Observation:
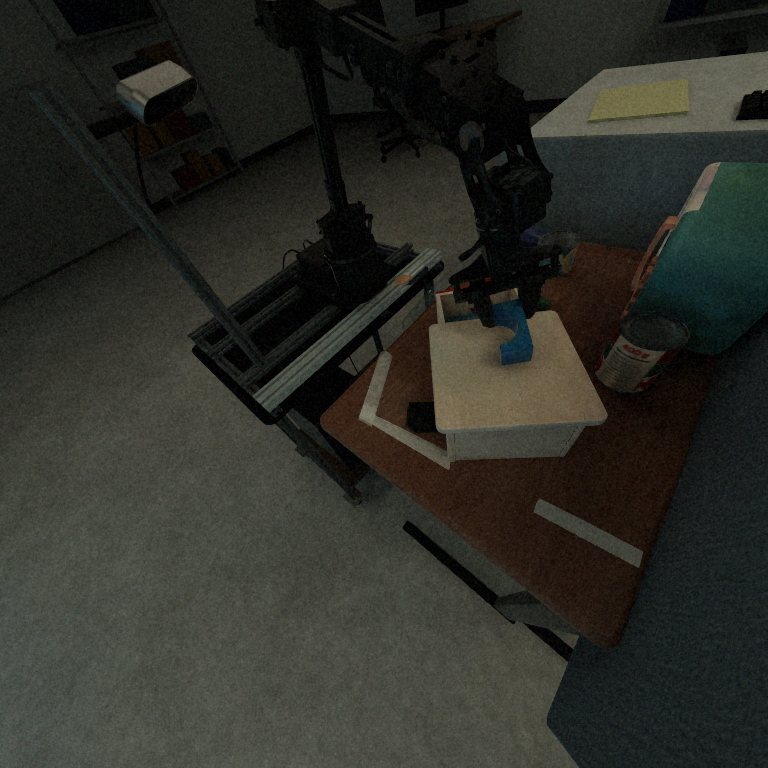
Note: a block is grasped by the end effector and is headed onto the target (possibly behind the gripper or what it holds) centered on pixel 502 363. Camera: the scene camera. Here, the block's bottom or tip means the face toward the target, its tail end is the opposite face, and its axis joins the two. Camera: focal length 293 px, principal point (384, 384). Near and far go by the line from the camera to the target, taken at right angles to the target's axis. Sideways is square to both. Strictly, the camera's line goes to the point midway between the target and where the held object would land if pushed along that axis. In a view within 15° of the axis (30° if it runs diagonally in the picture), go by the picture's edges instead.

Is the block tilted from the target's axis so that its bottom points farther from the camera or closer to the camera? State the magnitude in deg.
farther, 14.7 degrees
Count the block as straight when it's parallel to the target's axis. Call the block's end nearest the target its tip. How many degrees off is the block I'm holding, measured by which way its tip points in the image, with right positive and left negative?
4.0°
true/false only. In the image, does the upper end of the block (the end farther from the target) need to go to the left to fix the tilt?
false
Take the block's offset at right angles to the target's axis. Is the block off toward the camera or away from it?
away
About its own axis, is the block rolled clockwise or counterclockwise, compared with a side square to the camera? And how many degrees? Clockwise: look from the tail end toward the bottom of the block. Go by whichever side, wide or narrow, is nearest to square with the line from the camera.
counterclockwise, 12.8 degrees
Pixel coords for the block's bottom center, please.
(510, 339)
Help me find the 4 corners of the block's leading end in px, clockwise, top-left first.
(491, 320), (519, 314), (531, 361), (501, 366)
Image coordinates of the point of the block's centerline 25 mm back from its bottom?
(511, 326)
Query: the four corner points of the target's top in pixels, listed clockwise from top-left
(428, 324), (556, 308), (611, 419), (436, 430)
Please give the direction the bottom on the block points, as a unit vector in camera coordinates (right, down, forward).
[0.34, 0.39, 0.86]
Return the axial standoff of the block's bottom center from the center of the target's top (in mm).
11.6 mm
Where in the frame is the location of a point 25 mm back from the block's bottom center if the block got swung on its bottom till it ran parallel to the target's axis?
(513, 321)
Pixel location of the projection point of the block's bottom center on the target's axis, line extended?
(504, 355)
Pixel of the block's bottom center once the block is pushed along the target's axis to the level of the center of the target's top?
(509, 346)
